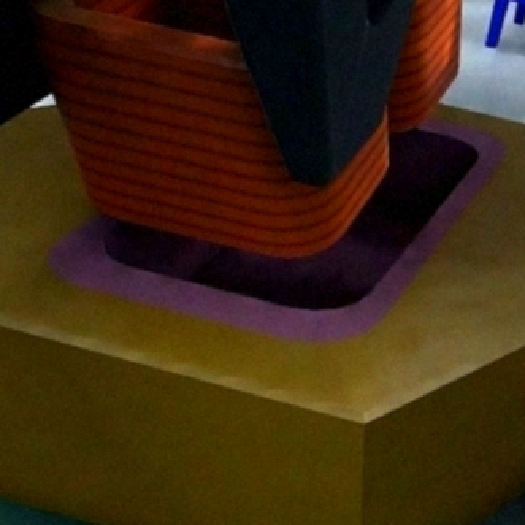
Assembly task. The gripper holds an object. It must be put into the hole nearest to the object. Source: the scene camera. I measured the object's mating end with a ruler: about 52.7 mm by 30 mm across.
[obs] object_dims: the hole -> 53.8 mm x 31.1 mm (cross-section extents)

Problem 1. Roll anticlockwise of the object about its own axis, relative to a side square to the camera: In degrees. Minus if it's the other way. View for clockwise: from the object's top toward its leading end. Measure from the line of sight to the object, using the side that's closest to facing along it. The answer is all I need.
-29
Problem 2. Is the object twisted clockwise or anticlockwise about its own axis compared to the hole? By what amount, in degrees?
0°
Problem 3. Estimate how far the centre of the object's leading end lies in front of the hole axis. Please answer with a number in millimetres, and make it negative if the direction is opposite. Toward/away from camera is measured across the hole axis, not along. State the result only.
-4.1
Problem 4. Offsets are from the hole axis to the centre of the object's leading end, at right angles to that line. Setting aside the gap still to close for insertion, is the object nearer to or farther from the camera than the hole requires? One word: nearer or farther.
farther
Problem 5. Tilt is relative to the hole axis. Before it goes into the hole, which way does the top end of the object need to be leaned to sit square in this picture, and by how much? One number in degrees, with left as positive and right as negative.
-4°
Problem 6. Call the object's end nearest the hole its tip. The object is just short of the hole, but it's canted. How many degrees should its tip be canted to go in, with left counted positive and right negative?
+4°
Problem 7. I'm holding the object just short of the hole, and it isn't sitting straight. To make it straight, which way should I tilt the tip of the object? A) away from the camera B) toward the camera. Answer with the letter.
B
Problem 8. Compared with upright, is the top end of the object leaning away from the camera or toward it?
toward
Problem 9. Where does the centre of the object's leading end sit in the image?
(297, 122)
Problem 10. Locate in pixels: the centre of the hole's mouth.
(319, 189)
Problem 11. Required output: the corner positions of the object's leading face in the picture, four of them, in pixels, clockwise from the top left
(62, 207), (283, 17), (470, 60), (318, 273)
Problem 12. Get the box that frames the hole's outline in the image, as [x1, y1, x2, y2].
[74, 101, 489, 322]
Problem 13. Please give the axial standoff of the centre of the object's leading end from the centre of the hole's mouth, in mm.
7.4 mm
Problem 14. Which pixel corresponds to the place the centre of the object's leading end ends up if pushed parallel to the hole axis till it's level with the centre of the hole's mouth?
(298, 175)
